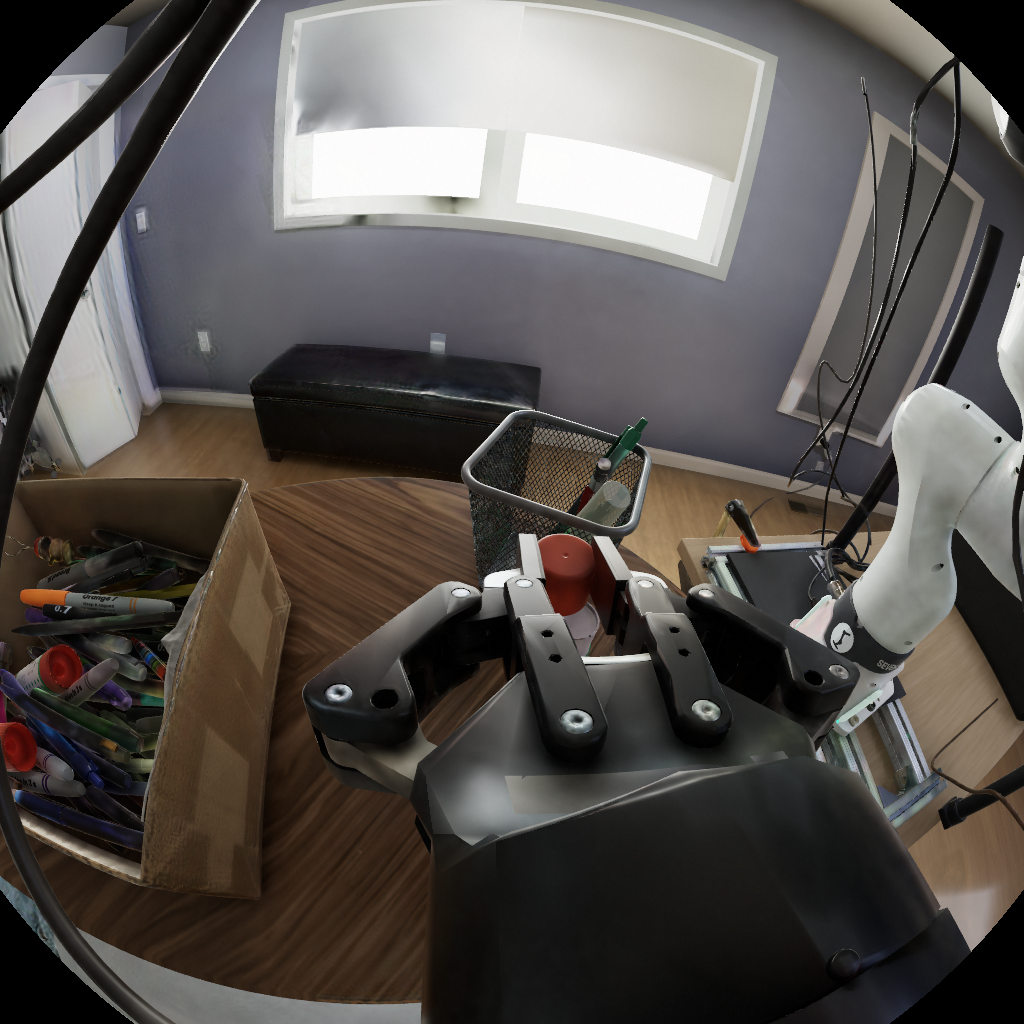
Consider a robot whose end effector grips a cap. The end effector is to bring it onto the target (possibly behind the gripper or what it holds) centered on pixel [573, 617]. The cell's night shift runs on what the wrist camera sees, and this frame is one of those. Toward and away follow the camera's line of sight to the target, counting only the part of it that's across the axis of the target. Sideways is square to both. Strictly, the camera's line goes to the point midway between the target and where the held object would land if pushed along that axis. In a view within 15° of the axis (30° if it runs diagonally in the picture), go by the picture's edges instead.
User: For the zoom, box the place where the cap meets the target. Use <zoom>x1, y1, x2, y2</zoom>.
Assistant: <zoom>490, 500, 680, 690</zoom>
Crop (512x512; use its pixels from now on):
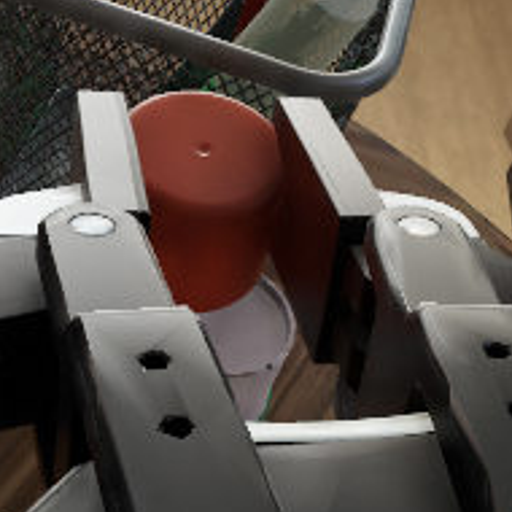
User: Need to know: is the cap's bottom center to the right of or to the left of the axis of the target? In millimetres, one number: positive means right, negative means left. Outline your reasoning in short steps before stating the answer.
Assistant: Bottom at (180, 246), target at (225, 316)
Gap along the axis ≈ 12.2 mm
Pushed straight on, it lands at (164, 292)
Its miss has a component of 65.6 px left
Scale that way ≈ 6.21 px/mm
Offset = 65.6 / 6.21 = 10.6 mm
So: -10.6
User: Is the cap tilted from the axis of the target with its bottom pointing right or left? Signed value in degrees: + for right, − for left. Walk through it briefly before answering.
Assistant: Bottom at (180, 246)
20 mm back along its center line: (201, 155)
If it were straight, that would be at (210, 159)
The difference has a component of 9.8 px left
At about 7.06 px/mm, that's 9.8 / 7.06 = 1.4 mm
Its top leans asin(1.4 / 20) = 4° that way, so its bottom points right
So: 4
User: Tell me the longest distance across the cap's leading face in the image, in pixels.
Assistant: 170 px
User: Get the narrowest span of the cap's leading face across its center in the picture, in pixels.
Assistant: 128 px
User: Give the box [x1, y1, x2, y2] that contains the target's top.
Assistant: [154, 259, 295, 378]
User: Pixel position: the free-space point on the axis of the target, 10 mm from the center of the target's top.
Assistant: (241, 280)
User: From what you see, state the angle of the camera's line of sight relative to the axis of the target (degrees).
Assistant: 38°
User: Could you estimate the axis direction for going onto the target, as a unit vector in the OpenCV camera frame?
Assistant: [-0.14, 0.74, 0.66]
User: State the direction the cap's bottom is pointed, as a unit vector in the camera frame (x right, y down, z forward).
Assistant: [-0.07, 0.77, 0.64]
